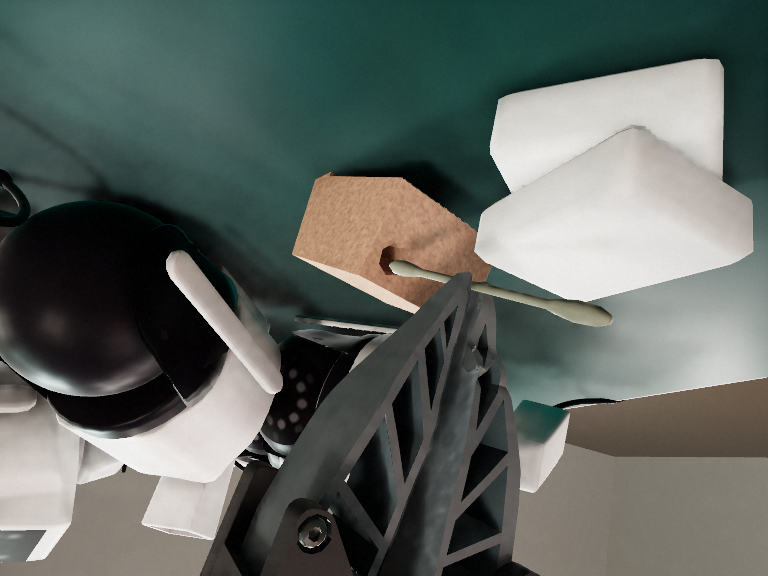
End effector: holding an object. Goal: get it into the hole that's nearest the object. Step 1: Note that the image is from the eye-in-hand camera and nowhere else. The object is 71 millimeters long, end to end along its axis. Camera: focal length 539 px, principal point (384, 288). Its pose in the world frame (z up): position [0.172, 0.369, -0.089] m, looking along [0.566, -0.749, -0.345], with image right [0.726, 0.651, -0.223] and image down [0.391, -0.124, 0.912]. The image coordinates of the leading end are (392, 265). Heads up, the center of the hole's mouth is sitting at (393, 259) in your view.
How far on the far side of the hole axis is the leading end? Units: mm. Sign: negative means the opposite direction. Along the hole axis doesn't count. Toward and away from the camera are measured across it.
-5.8

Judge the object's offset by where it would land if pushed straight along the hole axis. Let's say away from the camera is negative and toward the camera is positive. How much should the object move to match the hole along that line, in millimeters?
-5.8 mm

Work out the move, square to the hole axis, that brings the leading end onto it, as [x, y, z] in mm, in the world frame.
[5.2, 1.0, -2.8]

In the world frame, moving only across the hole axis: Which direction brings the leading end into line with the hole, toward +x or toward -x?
+x

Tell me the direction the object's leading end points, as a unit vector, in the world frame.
[-0.01, -0.95, -0.32]

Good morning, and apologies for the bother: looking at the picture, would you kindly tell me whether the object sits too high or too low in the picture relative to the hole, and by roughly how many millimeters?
Too low, by 1.7 mm

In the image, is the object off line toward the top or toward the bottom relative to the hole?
Toward the bottom
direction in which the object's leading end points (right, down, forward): [-0.55, -0.18, 0.82]
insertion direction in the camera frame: [-0.54, -0.18, 0.82]
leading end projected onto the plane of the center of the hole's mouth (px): (376, 261)
